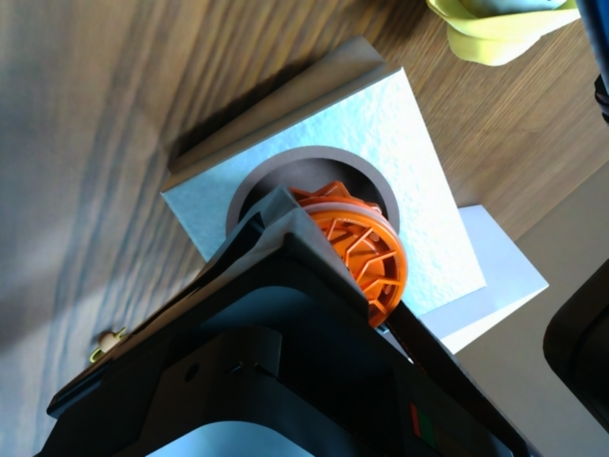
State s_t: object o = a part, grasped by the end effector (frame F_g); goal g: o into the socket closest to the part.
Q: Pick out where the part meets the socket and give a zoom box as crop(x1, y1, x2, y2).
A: crop(190, 110, 440, 360)
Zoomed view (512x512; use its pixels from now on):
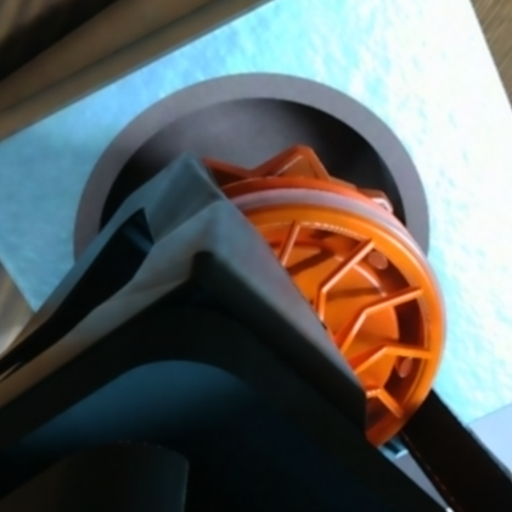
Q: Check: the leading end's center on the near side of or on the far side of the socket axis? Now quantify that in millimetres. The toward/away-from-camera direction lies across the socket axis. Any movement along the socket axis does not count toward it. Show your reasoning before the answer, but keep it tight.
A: Leading end at (262, 280), socket at (253, 249)
Gap along the axis ≈ 7.2 mm
Pushed straight in, it lands at (258, 263)
Its miss has a component of 14.3 px to the far side
Scale that way ≈ 5.05 px/mm
Offset = 14.3 / 5.05 = 2.8 mm
Answer: 2.8 mm to the far side
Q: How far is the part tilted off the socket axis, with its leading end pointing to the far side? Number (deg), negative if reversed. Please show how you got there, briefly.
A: If it were straight, the part would be seen about 26° from end-on
It's seen about 31° from end-on
Its back end leans 31 - 26 = 5° to the far side, so its leading end points to the near side
Answer: -5
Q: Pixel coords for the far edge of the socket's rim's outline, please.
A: (286, 378)
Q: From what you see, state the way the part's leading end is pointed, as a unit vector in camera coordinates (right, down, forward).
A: [-0.12, -0.45, 0.88]
